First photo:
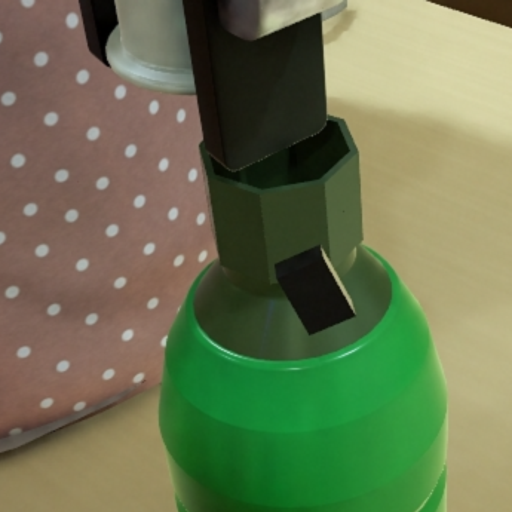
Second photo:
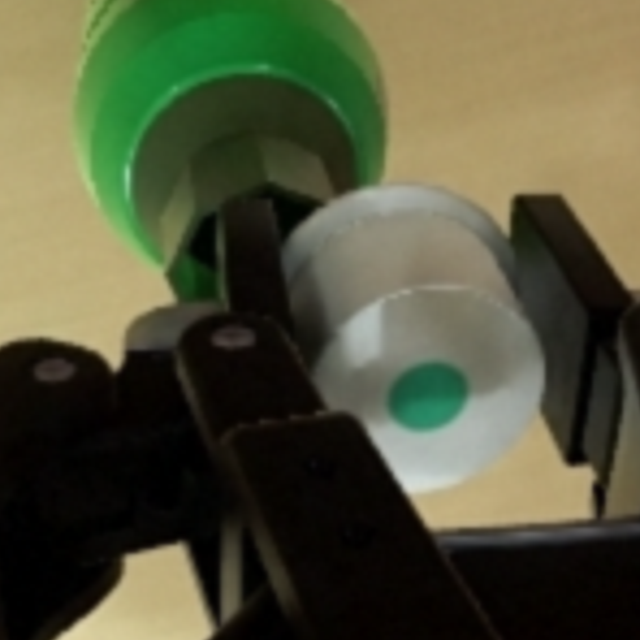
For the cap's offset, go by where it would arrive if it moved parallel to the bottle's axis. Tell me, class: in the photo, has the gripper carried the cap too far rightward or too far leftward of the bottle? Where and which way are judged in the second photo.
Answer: It has carried it too far rightward.
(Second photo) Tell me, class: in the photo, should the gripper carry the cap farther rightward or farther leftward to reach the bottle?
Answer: It should carry it farther leftward.
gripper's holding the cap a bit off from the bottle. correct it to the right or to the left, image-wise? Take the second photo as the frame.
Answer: to the left
